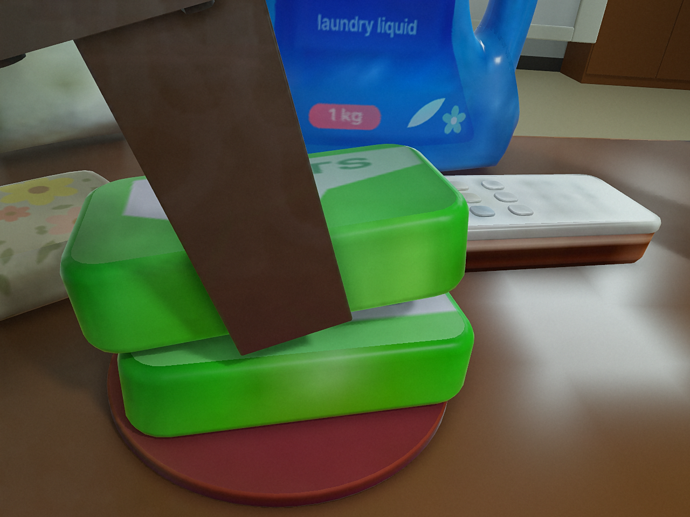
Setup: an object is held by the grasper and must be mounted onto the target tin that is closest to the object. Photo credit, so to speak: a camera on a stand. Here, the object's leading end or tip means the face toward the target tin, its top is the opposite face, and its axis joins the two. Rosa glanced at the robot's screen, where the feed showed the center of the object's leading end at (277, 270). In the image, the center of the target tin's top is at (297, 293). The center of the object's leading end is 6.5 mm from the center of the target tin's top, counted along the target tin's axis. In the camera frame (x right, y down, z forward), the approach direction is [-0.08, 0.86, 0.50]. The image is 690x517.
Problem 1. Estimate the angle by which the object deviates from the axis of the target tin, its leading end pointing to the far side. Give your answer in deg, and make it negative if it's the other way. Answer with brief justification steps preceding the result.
Leading end at (277, 270)
10 mm back along its center line: (272, 236)
If it were straight, that would be at (277, 235)
The difference has a component of 0.3 px to the near side
At about 1.93 px/mm, that's 0.3 / 1.93 = 0.2 mm
Its top leans asin(0.2 / 10) = 1° that way, so its leading end points to the far side
Answer: 1
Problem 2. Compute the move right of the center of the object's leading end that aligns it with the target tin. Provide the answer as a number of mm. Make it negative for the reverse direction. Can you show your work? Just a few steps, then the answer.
Leading end at (277, 270), target tin at (297, 293)
Gap along the axis ≈ 6.5 mm
Pushed straight on, it lands at (276, 291)
Its miss has a component of 20.7 px left
Scale that way ≈ 3.86 px/mm
Offset = 20.7 / 3.86 = 5.4 mm
Answer: 5.4
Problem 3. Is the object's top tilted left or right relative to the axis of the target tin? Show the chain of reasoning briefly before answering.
Leading end at (277, 270)
10 mm back along its center line: (272, 236)
If it were straight, that would be at (277, 235)
The difference has a component of 5.6 px left
At about 4.1 px/mm, that's 5.6 / 4.1 = 1.4 mm
Its top leans asin(1.4 / 10) = 8° that way, so its leading end points right
Answer: left
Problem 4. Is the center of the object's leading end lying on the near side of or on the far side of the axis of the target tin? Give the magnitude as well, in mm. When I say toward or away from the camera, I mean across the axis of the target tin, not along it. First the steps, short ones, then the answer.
Leading end at (277, 270), target tin at (297, 293)
Gap along the axis ≈ 6.5 mm
Pushed straight on, it lands at (276, 291)
Its miss has a component of 1.7 px to the far side
Scale that way ≈ 2.15 px/mm
Offset = 1.7 / 2.15 = 0.8 mm
Answer: 0.8 mm to the far side
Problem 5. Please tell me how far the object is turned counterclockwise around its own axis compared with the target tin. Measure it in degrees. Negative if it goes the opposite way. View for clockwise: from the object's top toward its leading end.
-1
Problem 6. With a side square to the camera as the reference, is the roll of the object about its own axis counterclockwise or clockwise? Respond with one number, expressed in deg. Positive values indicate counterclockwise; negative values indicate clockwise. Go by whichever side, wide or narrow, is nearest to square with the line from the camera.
3
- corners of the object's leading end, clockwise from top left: (112, 251), (408, 205), (475, 293), (82, 365)
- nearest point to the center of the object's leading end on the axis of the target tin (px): (298, 272)
